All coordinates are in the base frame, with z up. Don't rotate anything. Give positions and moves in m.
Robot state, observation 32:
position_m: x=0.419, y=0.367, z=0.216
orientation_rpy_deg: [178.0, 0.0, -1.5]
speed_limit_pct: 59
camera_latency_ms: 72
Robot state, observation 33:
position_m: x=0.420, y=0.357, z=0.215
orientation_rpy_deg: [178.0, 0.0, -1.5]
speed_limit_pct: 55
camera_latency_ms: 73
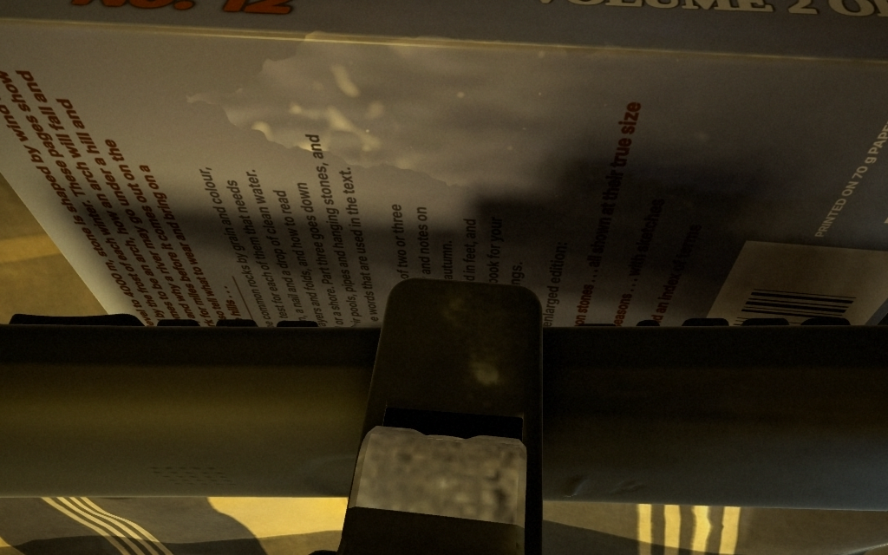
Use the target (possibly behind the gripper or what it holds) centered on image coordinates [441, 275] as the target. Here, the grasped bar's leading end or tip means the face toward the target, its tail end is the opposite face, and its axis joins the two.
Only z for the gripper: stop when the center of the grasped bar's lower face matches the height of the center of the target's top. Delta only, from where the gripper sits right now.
x=0.000, y=0.000, z=-0.021
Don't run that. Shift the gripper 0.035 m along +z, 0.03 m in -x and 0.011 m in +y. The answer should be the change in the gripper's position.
x=-0.030, y=0.011, z=0.035
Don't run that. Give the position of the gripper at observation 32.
x=0.419, y=0.367, z=0.216
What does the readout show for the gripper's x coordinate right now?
0.420 m
